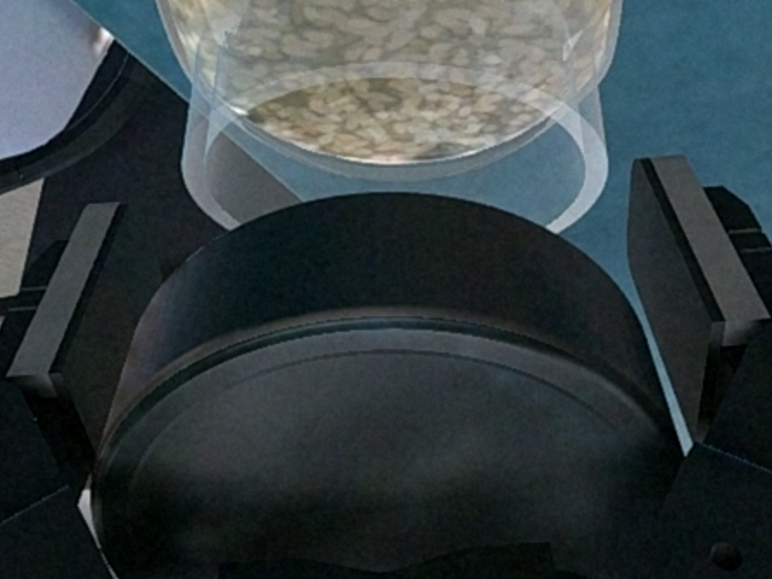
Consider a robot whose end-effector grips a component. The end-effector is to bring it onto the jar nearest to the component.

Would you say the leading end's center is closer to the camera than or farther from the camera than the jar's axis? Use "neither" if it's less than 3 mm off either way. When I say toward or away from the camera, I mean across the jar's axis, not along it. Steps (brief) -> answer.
Leading end at (389, 401), jar at (394, 186)
Gap along the axis ≈ 31.3 mm
Pushed straight on, it lands at (390, 184)
Its miss has a component of 2.1 px closer to the camera
Scale that way ≈ 3.29 px/mm
Offset = 2.1 / 3.29 = 0.6 mm
Final answer: neither
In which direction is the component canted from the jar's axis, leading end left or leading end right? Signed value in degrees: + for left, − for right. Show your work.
Leading end at (389, 401)
10 mm back along its center line: (389, 465)
If it were straight, that would be at (389, 483)
The difference has a component of 0.8 px right
At about 8.35 px/mm, that's 0.8 / 8.35 = 0.1 mm
Its tail end leans asin(0.1 / 10) = 1° that way, so its leading end points left
Final answer: +1
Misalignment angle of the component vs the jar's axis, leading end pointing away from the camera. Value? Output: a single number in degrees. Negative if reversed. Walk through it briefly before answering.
If it were straight, the component would be seen about 75° from end-on
It's seen about 48° from end-on
Its tail end leans 75 - 48 = 27° closer to the camera, so its leading end points farther from the camera
Final answer: +27
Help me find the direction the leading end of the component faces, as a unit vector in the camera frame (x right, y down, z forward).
[0.00, -0.55, 0.84]
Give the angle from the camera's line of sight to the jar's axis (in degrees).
62
